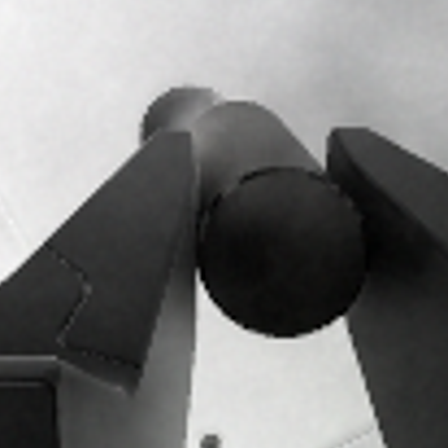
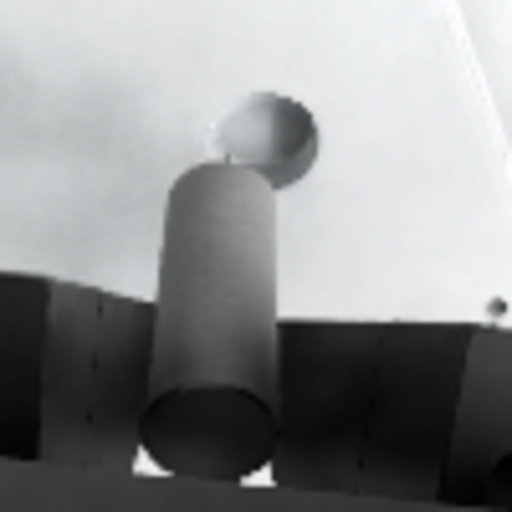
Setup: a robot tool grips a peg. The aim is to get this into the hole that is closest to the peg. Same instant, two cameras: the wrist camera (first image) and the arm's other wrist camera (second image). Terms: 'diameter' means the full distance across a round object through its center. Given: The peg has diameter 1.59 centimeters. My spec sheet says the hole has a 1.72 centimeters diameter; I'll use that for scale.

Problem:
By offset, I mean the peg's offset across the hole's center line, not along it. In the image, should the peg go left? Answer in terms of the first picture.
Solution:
Yes

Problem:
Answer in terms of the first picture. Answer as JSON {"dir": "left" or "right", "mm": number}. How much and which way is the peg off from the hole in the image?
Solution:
{"dir": "right", "mm": 6.2}
